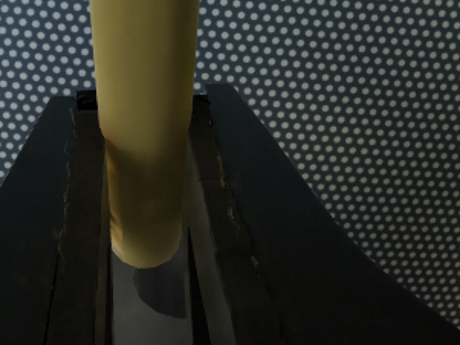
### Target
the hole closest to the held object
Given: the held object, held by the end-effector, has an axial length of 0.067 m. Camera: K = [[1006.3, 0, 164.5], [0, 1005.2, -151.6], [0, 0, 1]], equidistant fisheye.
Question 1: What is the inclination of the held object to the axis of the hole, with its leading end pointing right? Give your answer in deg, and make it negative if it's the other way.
-1.2

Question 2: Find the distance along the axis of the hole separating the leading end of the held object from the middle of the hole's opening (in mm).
5.9

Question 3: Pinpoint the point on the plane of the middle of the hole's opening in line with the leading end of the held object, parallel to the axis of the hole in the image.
(146, 276)

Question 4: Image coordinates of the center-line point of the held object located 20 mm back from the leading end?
(144, 167)

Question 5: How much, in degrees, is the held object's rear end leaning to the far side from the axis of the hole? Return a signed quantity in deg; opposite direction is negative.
-24.0

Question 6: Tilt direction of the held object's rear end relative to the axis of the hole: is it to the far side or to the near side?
near side

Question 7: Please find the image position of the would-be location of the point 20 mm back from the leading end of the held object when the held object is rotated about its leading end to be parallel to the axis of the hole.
(140, 102)

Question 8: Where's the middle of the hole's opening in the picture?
(187, 277)

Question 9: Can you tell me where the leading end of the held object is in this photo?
(145, 242)

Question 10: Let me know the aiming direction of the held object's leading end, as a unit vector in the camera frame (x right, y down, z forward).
[-0.01, 0.69, 0.72]
